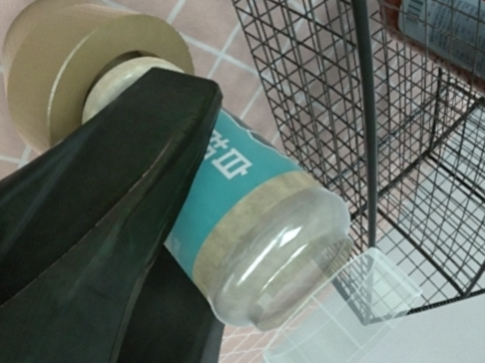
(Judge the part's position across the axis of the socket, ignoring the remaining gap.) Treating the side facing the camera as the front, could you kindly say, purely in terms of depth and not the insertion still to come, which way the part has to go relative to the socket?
Toward the back
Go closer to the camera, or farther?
Farther.
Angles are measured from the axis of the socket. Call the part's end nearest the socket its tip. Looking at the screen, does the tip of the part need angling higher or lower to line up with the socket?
Lower
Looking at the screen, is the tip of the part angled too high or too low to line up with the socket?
Too high
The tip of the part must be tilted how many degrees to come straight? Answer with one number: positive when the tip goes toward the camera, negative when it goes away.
+5°
